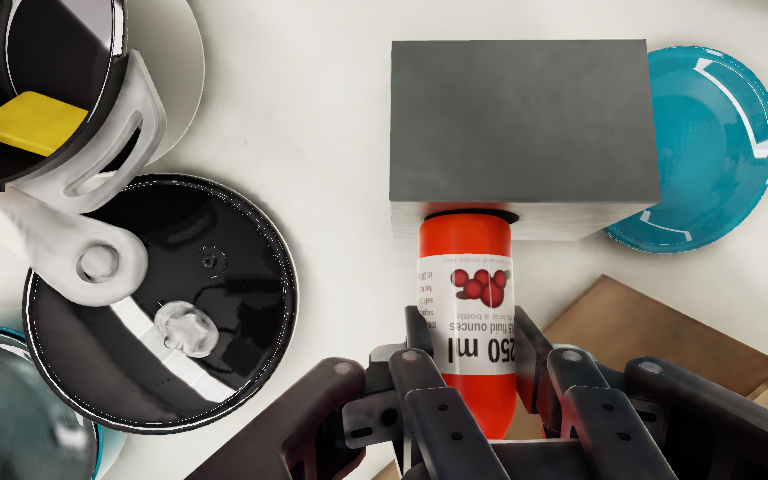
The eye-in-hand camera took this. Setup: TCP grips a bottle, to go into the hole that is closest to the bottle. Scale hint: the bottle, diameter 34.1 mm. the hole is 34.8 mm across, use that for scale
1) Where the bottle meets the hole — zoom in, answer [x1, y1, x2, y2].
[340, 110, 690, 460]
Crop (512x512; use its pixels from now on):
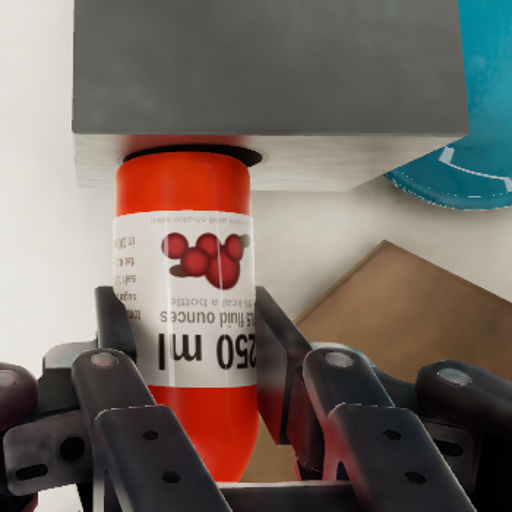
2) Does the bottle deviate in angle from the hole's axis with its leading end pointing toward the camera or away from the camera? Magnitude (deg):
0°
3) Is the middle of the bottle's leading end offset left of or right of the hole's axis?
left
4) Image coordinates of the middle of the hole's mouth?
(191, 160)
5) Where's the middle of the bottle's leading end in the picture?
(180, 163)
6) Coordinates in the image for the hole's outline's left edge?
(122, 162)
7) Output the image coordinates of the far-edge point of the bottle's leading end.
(181, 176)
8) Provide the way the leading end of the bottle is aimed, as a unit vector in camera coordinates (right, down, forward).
[0.01, -0.98, 0.18]
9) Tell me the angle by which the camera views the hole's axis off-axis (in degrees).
77°
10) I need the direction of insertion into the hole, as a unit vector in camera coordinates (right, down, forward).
[0.02, -0.98, 0.18]
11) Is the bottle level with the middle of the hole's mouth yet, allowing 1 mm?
yes
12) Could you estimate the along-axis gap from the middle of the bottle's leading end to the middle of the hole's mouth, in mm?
0.6 mm
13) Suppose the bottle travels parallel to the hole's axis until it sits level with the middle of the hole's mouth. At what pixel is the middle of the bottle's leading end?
(180, 161)
